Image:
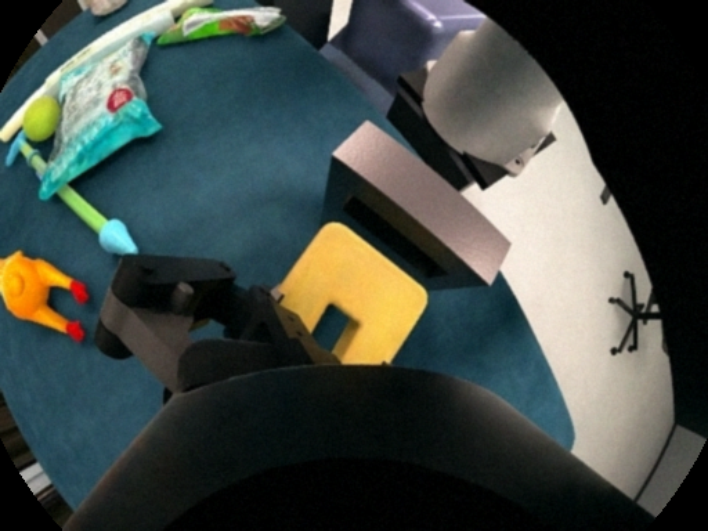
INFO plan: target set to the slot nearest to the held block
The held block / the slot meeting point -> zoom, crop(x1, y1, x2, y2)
crop(290, 150, 510, 370)
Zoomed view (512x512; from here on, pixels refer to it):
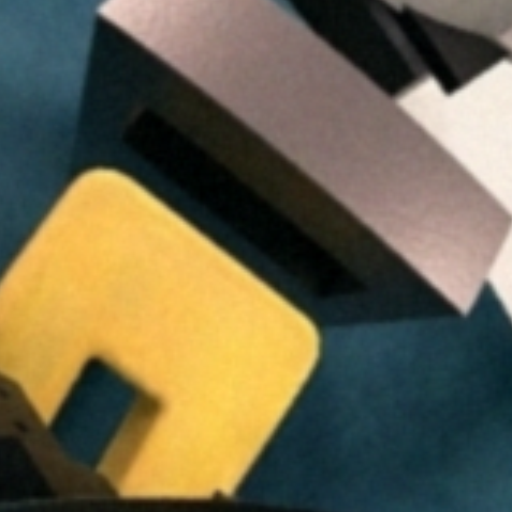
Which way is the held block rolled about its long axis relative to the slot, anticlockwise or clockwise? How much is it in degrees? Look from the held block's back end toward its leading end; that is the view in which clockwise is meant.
4 degrees clockwise
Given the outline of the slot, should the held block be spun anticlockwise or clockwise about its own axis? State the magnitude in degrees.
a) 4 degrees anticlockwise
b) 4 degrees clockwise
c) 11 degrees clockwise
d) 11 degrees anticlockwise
a
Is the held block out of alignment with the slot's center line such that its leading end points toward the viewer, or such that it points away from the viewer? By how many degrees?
2 degrees toward
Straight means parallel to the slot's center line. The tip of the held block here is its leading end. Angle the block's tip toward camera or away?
away
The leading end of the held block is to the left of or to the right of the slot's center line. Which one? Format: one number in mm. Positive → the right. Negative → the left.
0
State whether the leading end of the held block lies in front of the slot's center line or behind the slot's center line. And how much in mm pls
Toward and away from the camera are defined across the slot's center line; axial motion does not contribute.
Hard to tell from this view: somewhere between 8 mm in front and 2 mm behind. A closer look or another angle would help.
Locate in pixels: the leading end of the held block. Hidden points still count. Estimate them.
(204, 252)
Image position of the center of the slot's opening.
(238, 208)
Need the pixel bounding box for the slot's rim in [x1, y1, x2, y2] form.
[119, 97, 372, 299]
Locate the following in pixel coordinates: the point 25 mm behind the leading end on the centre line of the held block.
(146, 334)
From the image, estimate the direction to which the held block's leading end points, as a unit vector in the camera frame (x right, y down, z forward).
[0.58, -0.80, 0.16]
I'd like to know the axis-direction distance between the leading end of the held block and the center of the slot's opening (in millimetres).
15
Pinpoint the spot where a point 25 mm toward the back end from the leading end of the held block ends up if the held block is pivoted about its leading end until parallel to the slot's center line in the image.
(144, 332)
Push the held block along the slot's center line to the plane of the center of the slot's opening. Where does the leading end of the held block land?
(237, 208)
